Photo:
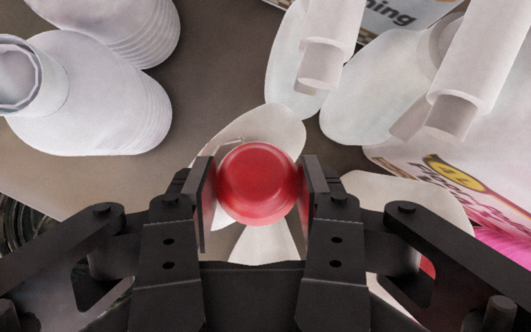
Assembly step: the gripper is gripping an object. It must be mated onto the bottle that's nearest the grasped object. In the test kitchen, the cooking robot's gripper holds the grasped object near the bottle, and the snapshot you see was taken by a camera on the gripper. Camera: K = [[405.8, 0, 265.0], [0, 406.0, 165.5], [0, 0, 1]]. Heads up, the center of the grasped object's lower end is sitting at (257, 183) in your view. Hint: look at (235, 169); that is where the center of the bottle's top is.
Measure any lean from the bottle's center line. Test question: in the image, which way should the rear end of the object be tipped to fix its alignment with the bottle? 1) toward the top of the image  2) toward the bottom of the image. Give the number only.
2

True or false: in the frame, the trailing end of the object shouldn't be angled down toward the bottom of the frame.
False

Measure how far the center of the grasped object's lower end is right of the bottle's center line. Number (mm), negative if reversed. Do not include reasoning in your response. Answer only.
9

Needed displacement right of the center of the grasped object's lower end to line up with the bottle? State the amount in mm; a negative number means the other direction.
-9

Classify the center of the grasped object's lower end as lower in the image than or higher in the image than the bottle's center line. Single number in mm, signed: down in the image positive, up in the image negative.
6

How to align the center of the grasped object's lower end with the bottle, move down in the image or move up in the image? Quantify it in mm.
up, 6 mm
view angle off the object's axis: 6 degrees
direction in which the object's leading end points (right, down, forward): [0.00, 0.14, 0.99]
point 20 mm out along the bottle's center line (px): (231, 171)

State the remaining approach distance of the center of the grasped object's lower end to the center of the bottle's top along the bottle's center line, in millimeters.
Unclear when looking along the axis: probably 0 to 11 mm. A look from the side would settle it.
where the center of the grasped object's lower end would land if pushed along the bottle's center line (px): (257, 182)
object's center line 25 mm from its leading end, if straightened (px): (256, 188)
